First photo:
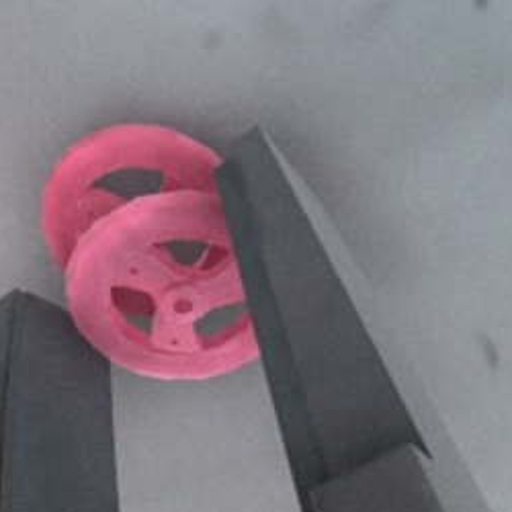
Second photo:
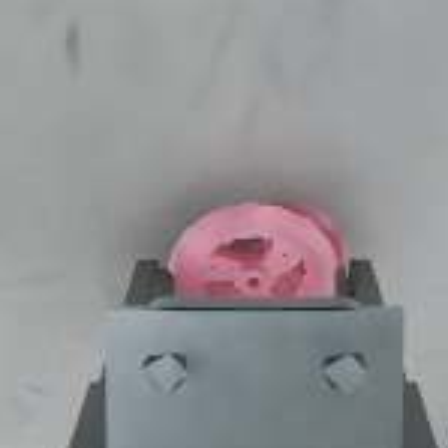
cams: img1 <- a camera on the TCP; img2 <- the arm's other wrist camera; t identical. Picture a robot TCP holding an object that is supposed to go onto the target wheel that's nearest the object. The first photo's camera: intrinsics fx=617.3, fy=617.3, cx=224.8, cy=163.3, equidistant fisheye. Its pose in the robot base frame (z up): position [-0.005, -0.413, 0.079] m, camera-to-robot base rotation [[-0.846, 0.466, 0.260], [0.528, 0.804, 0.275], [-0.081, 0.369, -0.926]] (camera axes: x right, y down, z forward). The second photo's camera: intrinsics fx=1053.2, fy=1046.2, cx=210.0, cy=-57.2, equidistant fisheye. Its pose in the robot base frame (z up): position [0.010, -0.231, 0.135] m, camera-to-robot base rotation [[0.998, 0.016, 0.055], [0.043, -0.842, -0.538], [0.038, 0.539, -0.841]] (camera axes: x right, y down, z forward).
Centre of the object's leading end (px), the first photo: [182, 282]
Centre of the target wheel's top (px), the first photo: [140, 235]
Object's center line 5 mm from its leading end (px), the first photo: [183, 306]
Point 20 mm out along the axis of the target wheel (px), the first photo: [104, 319]
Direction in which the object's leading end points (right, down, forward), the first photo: [-0.08, -0.47, 0.88]
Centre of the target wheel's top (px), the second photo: [266, 268]
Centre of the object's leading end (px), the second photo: [253, 265]
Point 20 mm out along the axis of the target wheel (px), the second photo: [275, 352]
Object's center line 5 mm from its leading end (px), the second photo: [253, 282]
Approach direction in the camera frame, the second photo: [-0.04, -0.54, 0.84]
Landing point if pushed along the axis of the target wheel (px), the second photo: [252, 245]
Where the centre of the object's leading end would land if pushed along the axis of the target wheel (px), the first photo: [187, 263]
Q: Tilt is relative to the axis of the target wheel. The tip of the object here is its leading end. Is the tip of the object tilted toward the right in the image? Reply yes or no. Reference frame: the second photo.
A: yes
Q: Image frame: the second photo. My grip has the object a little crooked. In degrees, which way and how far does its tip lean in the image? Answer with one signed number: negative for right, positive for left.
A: -3°
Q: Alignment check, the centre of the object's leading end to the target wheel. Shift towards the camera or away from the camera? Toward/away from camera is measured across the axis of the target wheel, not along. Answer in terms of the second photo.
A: Away
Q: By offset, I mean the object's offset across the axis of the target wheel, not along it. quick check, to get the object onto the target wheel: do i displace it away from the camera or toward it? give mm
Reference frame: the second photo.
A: away from the camera, 7.4 mm
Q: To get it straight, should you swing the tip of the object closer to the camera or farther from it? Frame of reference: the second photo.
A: closer
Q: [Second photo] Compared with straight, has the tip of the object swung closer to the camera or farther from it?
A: farther
